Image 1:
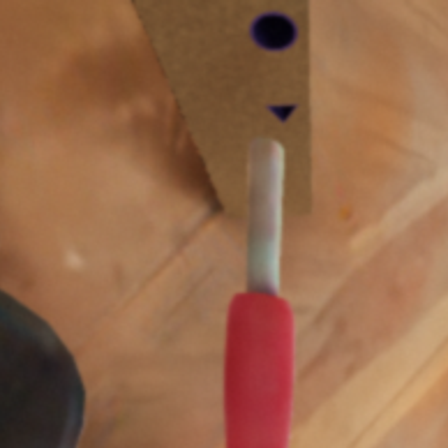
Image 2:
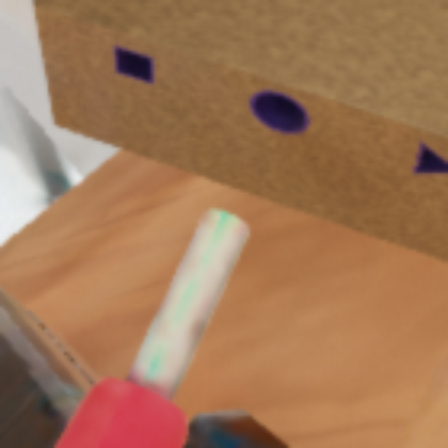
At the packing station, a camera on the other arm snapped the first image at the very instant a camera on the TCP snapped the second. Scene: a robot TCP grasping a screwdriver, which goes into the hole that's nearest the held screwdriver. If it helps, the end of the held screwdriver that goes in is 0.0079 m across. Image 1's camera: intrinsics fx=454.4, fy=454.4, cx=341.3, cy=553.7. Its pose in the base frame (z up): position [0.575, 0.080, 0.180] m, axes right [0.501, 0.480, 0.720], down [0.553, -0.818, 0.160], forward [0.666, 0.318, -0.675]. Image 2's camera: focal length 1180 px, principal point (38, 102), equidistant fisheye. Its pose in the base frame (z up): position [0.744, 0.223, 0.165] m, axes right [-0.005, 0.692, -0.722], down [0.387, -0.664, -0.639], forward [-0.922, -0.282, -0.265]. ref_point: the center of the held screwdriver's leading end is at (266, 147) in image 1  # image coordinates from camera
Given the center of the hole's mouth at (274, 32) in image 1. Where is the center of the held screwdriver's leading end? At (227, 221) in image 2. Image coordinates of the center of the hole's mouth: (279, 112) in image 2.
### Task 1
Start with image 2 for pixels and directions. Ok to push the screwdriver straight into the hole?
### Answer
Not yet. Tilt the screwdriver's tail end 8 deg closer to the camera, pivoting on its leading end. Shift the screwdriver 0.38 cm closer to the camera. Then push it straight in.
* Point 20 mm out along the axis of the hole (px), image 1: (282, 146)
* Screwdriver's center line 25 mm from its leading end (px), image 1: (262, 272)
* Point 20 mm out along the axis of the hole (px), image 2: (233, 208)
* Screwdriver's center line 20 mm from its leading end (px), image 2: (174, 333)
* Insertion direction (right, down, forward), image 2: [0.46, -0.73, 0.50]
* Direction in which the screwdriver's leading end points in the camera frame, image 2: [0.45, -0.80, 0.39]
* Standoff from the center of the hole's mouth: 2.04 cm
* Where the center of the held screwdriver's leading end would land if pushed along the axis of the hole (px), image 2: (274, 124)
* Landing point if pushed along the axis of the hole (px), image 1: (256, 30)

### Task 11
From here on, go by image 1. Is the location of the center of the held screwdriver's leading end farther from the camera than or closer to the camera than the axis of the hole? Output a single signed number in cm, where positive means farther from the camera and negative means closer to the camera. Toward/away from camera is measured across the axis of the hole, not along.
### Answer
-0.06
